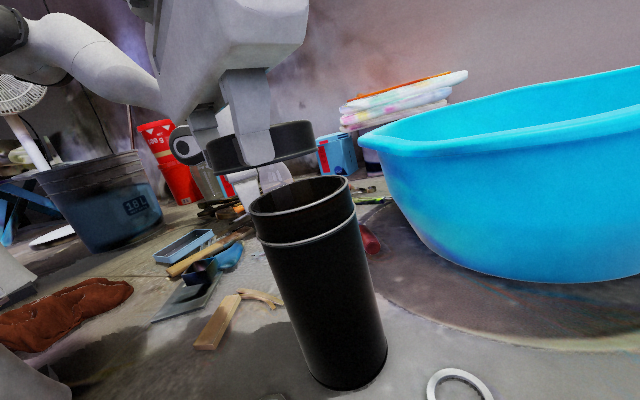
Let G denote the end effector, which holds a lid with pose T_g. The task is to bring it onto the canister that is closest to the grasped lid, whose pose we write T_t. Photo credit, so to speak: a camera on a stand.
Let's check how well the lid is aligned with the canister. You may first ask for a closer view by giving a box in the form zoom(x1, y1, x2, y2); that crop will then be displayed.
zoom(170, 90, 410, 330)
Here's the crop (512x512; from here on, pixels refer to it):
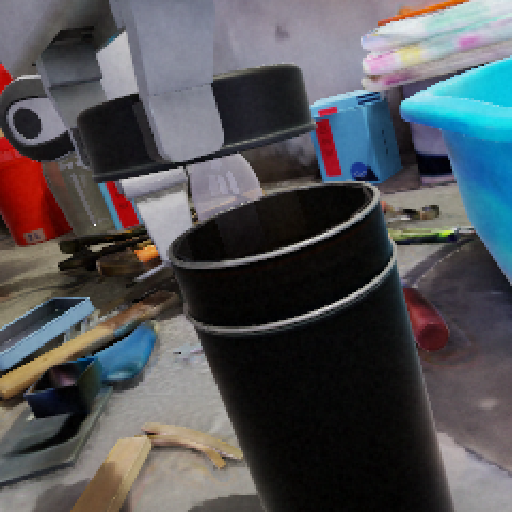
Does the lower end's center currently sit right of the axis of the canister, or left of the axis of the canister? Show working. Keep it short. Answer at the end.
Lower end at (208, 154), canister at (272, 216)
Gap along the axis ≈ 26.6 mm
Pushed straight on, it lands at (230, 220)
Its miss has a component of 40.9 px left
Scale that way ≈ 2.67 px/mm
Offset = 40.9 / 2.67 = 15.3 mm
Answer: left
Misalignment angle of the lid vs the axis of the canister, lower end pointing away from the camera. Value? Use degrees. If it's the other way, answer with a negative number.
-5
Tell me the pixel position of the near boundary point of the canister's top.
(288, 248)
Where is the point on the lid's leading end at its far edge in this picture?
(210, 149)
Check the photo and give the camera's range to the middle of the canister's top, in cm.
20.0 cm
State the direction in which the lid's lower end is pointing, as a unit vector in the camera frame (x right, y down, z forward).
[0.22, 0.95, 0.23]
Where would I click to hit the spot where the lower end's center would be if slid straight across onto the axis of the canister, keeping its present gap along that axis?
(251, 146)
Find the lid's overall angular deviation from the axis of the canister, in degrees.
5°
